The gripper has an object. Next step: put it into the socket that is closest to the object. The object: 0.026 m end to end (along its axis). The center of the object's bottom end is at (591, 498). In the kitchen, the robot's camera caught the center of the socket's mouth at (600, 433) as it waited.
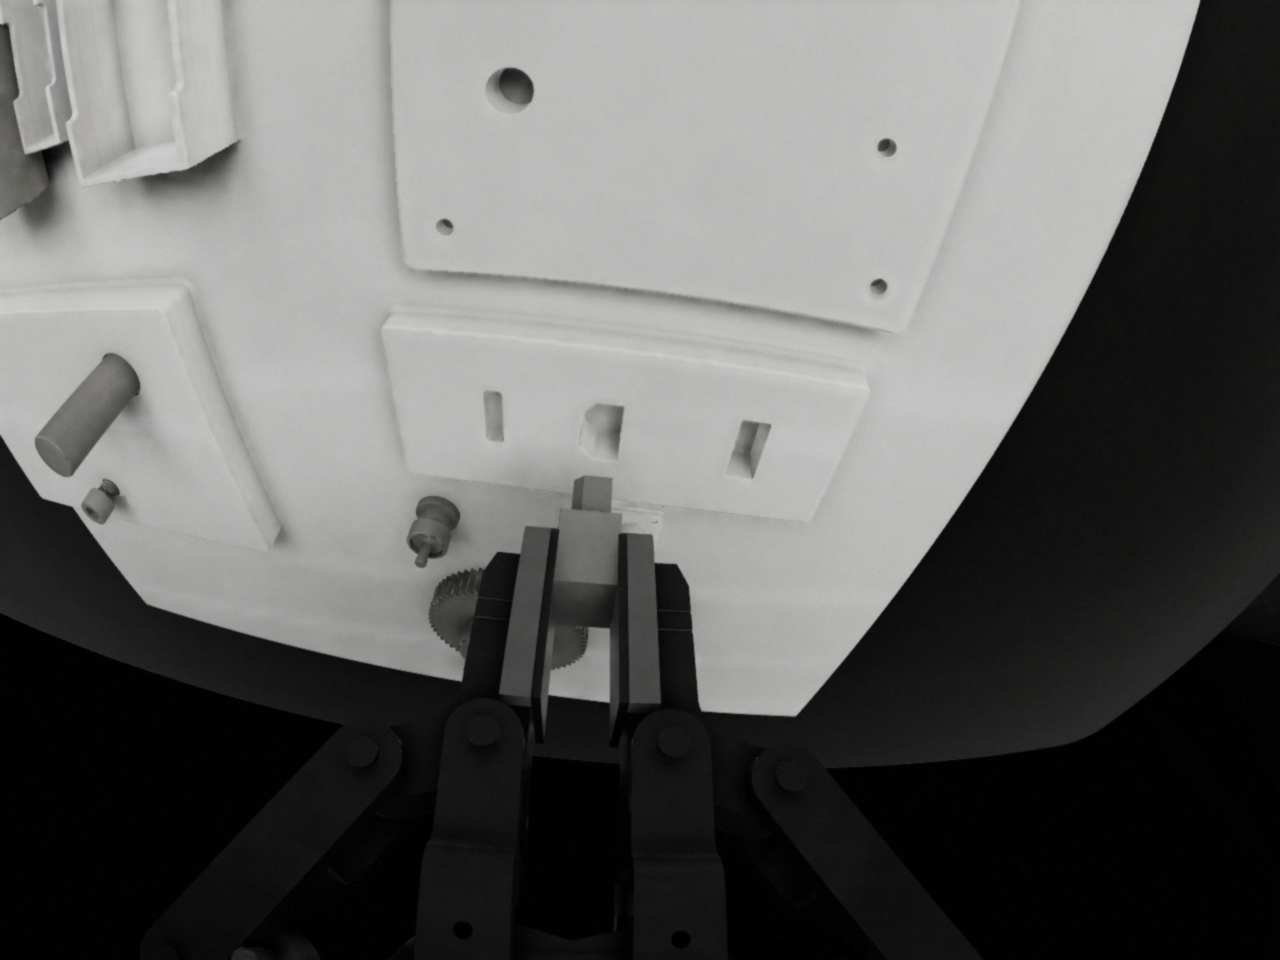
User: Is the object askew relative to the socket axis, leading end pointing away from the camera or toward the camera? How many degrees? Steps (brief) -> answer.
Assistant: Leading end at (591, 498)
20 mm back along its center line: (585, 580)
If it were straight, that would be at (579, 573)
The difference has a component of 6.9 px away from the camera
At about 2.81 px/mm, that's 6.9 / 2.81 = 2.5 mm
Its rear end leans asin(2.5 / 20) = 7° that way, so its leading end points toward the camera
Answer: 7° toward

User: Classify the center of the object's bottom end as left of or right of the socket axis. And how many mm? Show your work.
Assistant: Leading end at (591, 498), socket at (600, 433)
Gap along the axis ≈ 23.5 mm
Pushed straight in, it lands at (602, 428)
Its miss has a component of 1.3 px right
Scale that way ≈ 4.04 px/mm
Offset = 1.3 / 4.04 = 0.3 mm
Answer: 0.3 mm right
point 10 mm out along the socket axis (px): (595, 461)
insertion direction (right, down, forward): [0.06, -0.72, 0.70]
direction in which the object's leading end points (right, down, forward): [0.02, -0.80, 0.59]
